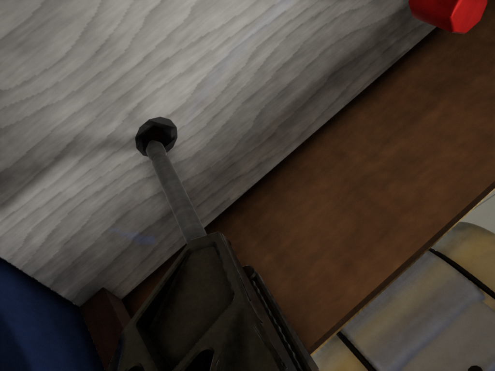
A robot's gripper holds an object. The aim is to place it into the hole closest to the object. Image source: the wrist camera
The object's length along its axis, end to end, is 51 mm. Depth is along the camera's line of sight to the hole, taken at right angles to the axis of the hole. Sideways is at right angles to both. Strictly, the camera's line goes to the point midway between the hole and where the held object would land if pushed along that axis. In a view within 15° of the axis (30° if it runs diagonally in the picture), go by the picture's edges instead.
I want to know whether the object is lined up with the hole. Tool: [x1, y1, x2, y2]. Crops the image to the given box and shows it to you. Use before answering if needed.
[110, 80, 250, 220]
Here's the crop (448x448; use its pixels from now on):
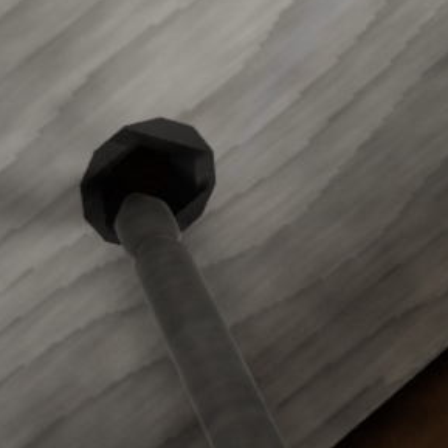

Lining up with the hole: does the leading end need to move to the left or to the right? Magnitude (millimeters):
right, 1.6 mm

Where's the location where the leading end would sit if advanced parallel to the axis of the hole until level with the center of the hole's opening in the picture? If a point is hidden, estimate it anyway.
(128, 194)

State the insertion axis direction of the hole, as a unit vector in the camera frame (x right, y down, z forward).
[-0.49, -0.50, 0.71]

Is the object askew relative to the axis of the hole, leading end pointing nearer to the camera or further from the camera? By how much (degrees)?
0°

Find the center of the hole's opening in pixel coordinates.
(149, 184)

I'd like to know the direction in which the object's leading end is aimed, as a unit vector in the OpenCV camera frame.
[-0.38, -0.59, 0.71]

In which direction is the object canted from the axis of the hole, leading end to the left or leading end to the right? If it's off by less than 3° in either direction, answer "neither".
right

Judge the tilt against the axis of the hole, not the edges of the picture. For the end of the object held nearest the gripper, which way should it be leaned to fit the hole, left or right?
right

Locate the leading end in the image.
(134, 201)

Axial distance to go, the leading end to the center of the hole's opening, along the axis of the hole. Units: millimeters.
1.0 mm
